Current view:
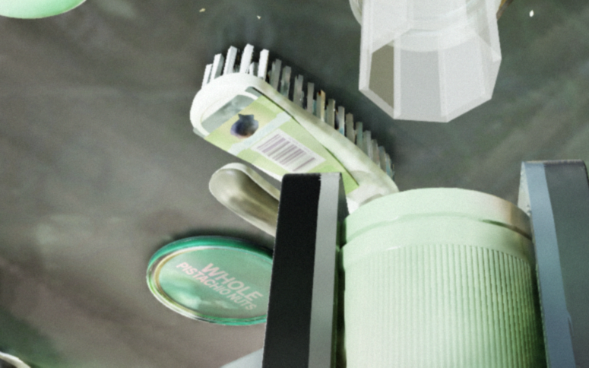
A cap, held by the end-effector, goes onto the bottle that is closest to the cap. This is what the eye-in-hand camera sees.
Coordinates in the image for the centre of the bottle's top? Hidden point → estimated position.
[428, 74]
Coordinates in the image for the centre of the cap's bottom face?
[435, 239]
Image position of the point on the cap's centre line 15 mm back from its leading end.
[440, 355]
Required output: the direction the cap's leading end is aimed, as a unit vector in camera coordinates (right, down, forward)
[0.02, -0.80, 0.60]
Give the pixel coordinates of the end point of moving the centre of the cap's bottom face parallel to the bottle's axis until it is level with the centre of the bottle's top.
[429, 100]
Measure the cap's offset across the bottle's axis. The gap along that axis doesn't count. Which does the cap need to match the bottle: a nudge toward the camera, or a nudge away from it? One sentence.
It needs a nudge toward the camera.
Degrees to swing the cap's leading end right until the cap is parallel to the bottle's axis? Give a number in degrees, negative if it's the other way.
0.4
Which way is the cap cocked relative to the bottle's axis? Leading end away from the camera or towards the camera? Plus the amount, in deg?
Towards, 6.1°
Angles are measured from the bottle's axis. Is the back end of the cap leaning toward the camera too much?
No
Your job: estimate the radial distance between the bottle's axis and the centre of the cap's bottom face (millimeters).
5 mm
